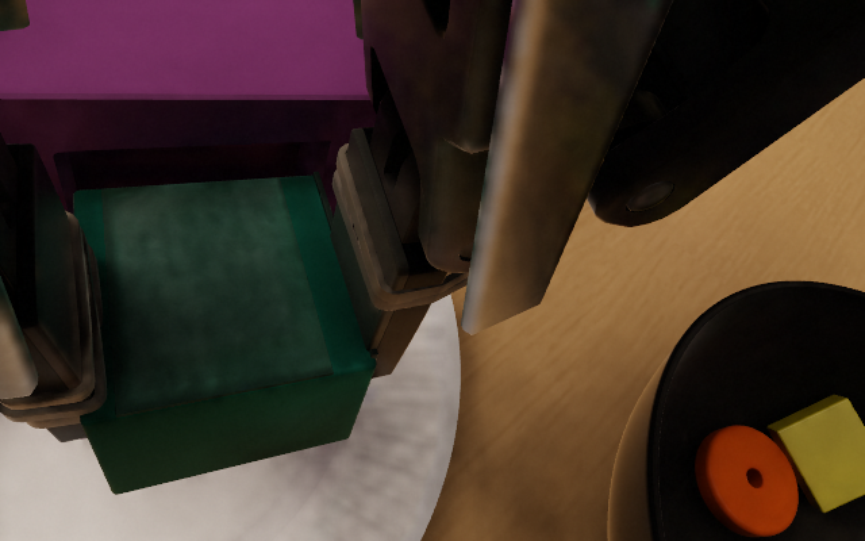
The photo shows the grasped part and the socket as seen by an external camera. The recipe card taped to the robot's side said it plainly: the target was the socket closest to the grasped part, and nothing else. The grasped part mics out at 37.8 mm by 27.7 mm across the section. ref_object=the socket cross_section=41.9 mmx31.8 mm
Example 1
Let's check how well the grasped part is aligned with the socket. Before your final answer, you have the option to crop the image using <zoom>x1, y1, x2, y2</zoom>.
<zoom>40, 30, 490, 480</zoom>
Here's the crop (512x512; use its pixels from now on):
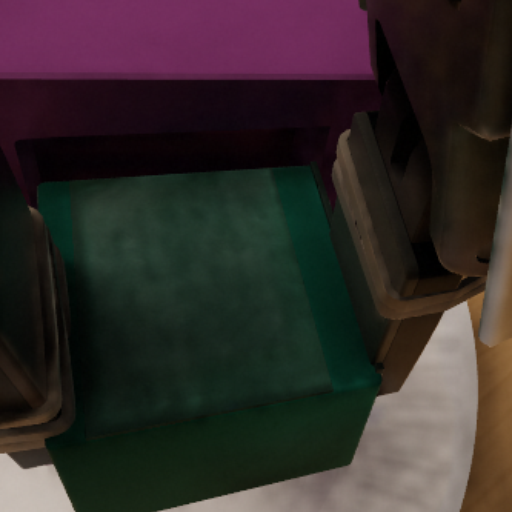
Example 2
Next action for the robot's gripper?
Swing the grasped part's tail end 4 deg away from the camera, pivoting on its leading end. Move the grasped part 2.3 mm toward the camera. Then push it straight in.
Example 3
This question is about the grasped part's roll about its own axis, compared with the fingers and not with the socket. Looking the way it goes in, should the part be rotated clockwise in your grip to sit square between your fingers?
No
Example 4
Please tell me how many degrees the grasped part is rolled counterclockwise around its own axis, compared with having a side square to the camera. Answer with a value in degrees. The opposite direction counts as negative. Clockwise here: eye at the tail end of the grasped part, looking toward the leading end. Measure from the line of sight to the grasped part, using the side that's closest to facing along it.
-4
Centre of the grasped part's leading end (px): [188, 229]
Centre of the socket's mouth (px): [185, 202]
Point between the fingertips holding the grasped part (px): [214, 360]
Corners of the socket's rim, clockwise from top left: [9, 135], [330, 126], [304, 247], [50, 272]
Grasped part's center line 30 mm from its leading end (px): [219, 396]
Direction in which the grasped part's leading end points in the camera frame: [-0.33, -0.79, 0.52]
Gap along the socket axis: 3.6 mm
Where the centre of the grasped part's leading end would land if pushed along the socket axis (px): [185, 211]
